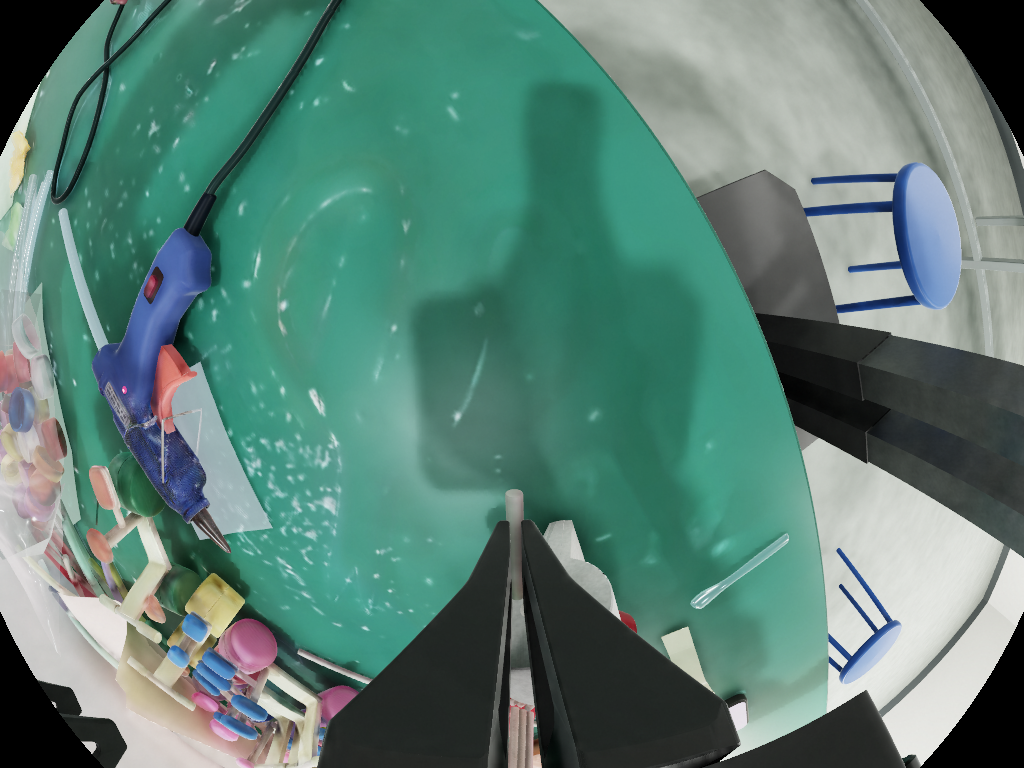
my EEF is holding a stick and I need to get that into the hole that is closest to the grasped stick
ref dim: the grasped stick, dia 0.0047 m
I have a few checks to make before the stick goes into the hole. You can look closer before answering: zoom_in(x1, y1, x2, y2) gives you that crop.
zoom_in(430, 480, 610, 660)
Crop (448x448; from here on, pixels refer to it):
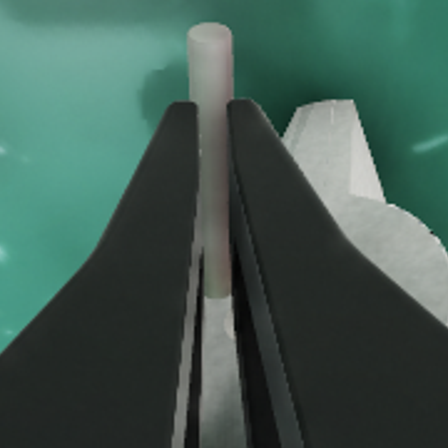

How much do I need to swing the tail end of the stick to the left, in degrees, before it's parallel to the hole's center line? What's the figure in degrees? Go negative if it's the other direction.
16

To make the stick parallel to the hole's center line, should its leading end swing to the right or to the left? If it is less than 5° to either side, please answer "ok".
Right

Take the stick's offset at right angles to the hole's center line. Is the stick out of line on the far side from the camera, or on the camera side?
On the camera side, 0.8 mm.

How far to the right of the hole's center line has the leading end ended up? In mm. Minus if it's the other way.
-4.0

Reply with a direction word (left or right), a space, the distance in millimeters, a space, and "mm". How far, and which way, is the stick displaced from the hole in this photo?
left 4.0 mm
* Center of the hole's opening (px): (264, 315)
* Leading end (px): (216, 288)
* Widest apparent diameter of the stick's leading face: 38 px
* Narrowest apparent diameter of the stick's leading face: 25 px
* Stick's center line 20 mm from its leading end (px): (213, 164)
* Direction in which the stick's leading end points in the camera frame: [0.03, 0.98, 0.22]
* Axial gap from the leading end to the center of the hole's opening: 8.7 mm
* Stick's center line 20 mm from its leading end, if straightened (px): (162, 172)
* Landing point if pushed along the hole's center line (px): (237, 331)
